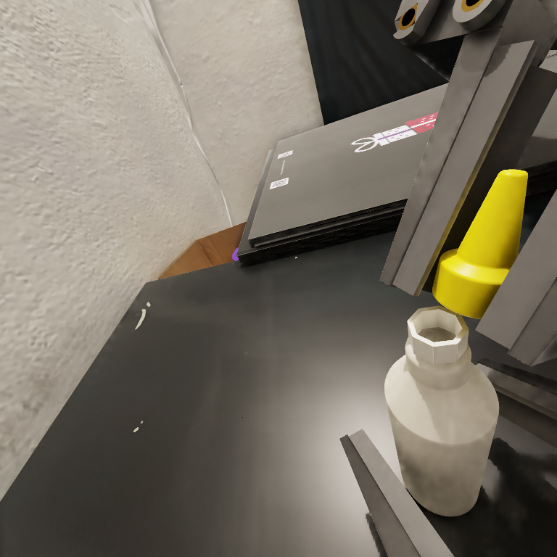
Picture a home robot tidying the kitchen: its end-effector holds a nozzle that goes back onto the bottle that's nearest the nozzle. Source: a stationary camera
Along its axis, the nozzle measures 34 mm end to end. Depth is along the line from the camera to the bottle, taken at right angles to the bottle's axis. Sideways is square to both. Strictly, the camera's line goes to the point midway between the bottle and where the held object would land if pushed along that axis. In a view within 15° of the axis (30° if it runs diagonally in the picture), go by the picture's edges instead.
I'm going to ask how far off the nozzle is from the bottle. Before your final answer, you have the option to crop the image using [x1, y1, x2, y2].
[287, 110, 557, 380]
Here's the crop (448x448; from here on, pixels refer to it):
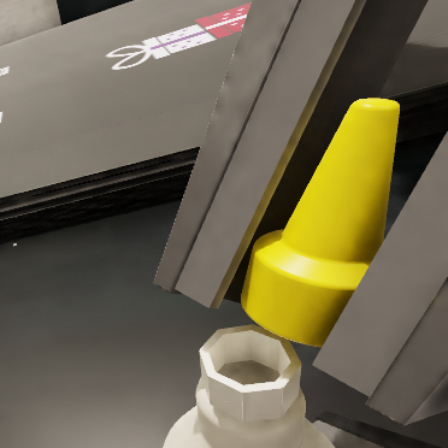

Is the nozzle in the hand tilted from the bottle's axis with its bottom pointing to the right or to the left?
left

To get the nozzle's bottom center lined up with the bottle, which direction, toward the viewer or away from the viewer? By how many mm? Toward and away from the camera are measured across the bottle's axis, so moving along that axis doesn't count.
7 mm toward

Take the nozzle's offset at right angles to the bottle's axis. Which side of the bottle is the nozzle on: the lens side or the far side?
the far side

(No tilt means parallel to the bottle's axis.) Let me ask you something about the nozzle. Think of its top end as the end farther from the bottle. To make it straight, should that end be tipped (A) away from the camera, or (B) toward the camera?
B

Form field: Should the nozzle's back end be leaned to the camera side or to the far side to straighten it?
The back end should be leaned 13° to the camera side.
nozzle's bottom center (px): (306, 313)
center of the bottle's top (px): (247, 356)
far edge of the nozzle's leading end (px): (302, 284)
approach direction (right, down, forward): [0.32, 0.75, 0.57]
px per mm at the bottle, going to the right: 6.6
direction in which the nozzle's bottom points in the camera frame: [0.06, 0.86, 0.50]
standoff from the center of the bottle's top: 5 mm
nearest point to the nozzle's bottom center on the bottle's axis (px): (247, 338)
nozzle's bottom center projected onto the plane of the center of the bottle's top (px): (304, 331)
